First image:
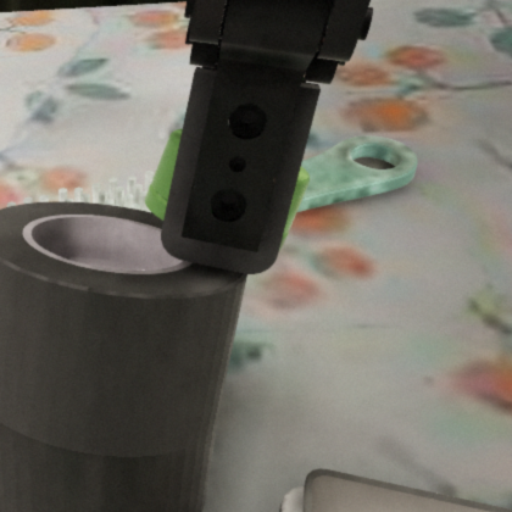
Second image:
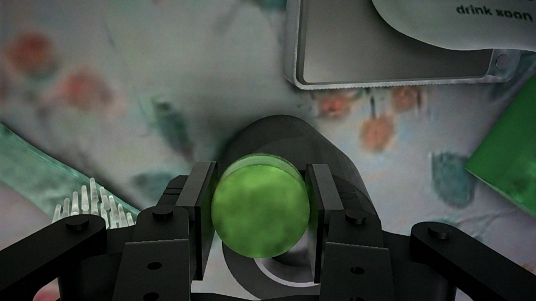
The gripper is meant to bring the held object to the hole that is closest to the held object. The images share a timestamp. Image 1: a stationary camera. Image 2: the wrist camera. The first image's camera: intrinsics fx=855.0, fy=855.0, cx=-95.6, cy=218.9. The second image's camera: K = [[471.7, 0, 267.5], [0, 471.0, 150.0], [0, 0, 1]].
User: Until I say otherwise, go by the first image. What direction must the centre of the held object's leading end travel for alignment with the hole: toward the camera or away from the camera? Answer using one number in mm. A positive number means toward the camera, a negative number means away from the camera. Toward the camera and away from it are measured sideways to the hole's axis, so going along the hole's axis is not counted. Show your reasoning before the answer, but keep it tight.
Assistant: The first image: leading end at (211, 222), hole at (107, 241)
The second image: leading end at (261, 197), hole at (301, 244)
Let g be the gap along the axis, d the offset away from the first image's camera, and s the offset to the right in the first image
s ≈ 20.7 mm
In the first image it looks 7.5 mm out along the axis: 0.95 g + 0.32 d - 0.02 s = 7.5
In the second image it looks -11.6 mm across the axis (right is positive): -1.0 d + 0.09 s = -11.6
Solving: g = 3.8 mm, d = 13.5 mm
Answer: 13.5

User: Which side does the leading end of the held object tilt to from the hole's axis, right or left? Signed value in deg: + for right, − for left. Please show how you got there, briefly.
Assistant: Leading end at (211, 222)
10 mm back along its center line: (228, 180)
If it were straight, that would be at (220, 178)
The difference has a component of 8.7 px right
At about 4.9 px/mm, that's 8.7 / 4.9 = 1.8 mm
Its rear end leans asin(1.8 / 10) = 10° that way, so its leading end points left
Answer: -10

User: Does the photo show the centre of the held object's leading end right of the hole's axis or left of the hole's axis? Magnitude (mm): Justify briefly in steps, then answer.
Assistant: Leading end at (211, 222), hole at (107, 241)
Gap along the axis ≈ 3.8 mm
Pushed straight in, it lands at (208, 238)
Its miss has a component of 99.2 px right
Scale that way ≈ 4.78 px/mm
Offset = 99.2 / 4.78 = 20.8 mm
Answer: Right, 20.8 mm

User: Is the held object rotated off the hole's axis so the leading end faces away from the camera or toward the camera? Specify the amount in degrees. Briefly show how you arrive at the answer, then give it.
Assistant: If it were straight, the held object would be seen about 74° from end-on
It's seen about 74° from end-on
Its rear end leans 74 - 74 = 0°
Answer: 0°
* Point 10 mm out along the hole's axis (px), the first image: (114, 197)
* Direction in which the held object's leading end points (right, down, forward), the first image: [-0.23, 0.90, 0.37]
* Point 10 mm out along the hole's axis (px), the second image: (303, 260)
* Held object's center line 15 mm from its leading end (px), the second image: (260, 211)
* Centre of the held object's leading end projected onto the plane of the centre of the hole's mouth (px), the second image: (261, 192)
